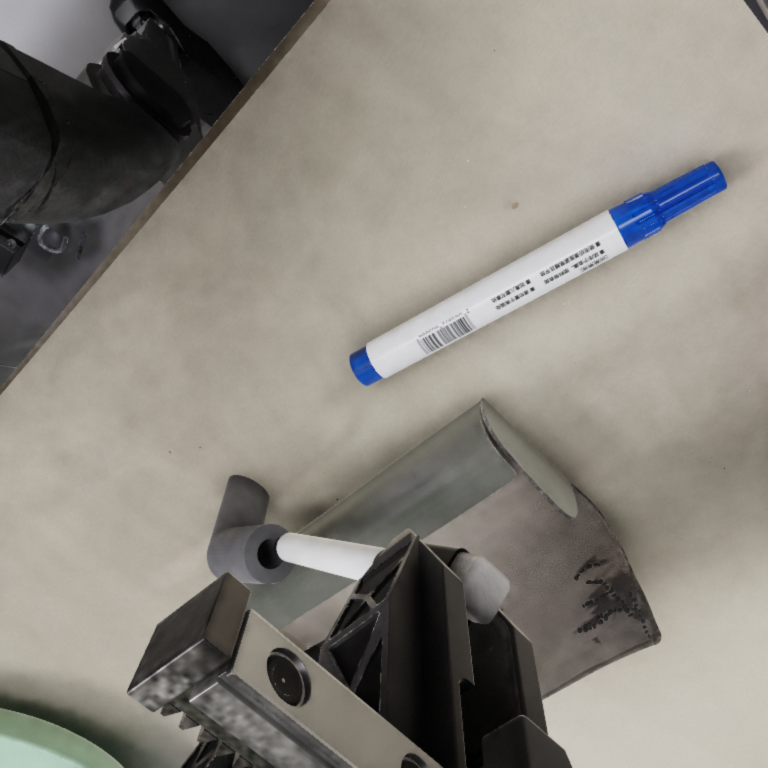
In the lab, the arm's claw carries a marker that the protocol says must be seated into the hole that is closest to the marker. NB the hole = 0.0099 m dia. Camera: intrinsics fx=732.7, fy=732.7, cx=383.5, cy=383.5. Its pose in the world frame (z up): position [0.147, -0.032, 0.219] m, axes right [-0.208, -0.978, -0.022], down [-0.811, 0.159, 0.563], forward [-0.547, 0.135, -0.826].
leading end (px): (283, 545)
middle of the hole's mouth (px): (271, 553)
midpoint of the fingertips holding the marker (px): (426, 558)
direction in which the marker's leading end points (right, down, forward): [-0.48, 0.12, 0.87]
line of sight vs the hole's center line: 26°
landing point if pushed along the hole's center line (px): (280, 546)
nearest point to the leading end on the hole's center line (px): (274, 553)
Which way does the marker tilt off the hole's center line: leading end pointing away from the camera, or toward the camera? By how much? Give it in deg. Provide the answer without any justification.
away, 6°
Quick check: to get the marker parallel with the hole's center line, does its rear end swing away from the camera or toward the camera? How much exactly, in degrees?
away, 6°
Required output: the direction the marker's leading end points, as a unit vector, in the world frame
[-0.47, 0.60, -0.64]
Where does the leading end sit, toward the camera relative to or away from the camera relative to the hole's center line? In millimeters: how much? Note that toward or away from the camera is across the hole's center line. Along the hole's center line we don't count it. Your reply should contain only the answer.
away, 3.3 mm
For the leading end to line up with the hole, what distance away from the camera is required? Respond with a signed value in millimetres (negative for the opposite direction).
-3.3
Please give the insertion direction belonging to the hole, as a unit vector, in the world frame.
[-0.48, 0.69, -0.54]
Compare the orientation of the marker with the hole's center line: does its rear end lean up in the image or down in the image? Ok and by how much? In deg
down, 5°
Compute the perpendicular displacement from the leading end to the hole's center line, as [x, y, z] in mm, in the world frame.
[0.2, 2.6, 3.1]
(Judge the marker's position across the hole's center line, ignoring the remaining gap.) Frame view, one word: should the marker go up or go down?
down
